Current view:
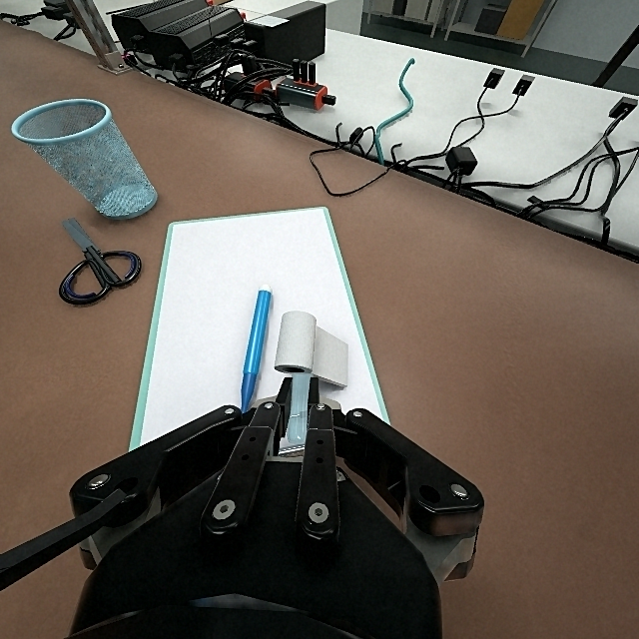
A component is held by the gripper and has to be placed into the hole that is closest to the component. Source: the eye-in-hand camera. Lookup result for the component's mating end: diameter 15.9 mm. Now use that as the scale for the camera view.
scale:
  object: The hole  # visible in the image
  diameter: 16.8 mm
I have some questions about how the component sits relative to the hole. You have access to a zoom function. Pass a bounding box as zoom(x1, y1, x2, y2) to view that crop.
zoom(240, 330, 380, 470)
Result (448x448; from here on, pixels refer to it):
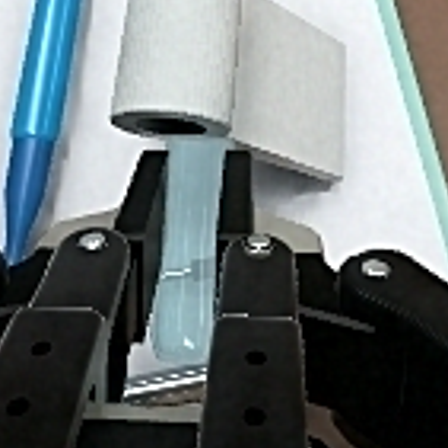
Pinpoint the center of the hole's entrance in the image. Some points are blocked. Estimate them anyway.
(170, 127)
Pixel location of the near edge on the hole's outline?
(170, 117)
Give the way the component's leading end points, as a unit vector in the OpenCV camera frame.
[0.05, -0.95, 0.32]
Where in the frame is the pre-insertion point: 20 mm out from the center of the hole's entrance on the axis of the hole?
(159, 218)
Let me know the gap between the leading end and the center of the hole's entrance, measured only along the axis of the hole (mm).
2 mm
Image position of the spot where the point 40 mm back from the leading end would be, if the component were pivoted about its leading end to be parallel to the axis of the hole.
(182, 333)
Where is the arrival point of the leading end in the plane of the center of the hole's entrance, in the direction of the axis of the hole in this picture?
(201, 129)
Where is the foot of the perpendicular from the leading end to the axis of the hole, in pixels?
(169, 135)
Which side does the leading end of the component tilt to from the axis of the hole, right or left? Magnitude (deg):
Left, 2 degrees
